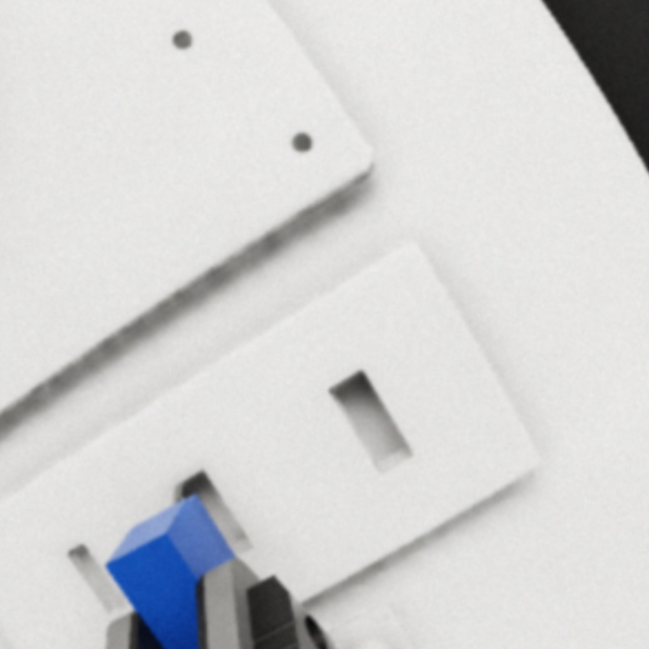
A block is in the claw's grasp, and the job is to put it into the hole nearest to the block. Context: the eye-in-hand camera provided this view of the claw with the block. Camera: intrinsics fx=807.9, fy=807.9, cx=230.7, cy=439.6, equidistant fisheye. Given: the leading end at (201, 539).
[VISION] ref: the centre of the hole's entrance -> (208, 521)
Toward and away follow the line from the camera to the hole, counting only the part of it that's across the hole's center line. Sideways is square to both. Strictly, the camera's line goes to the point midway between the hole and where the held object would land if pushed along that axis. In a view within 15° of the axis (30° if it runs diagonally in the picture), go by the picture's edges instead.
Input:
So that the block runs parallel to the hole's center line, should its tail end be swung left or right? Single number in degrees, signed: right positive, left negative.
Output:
0.5
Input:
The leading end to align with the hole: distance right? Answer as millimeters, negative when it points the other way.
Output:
-0.3
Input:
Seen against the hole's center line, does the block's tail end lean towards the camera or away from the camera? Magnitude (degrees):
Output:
Away, 3.9°
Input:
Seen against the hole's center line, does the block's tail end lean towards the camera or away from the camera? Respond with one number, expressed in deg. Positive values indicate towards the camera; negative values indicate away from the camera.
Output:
-3.9
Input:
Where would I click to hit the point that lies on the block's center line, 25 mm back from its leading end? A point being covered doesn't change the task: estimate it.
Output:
(172, 600)
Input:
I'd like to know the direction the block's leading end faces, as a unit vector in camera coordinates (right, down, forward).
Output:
[0.15, -0.27, 0.95]
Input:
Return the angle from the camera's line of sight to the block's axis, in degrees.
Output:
25.2°
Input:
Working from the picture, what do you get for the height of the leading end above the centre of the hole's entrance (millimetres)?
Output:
8.7 mm
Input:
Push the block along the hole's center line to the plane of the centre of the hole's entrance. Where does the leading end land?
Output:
(208, 525)
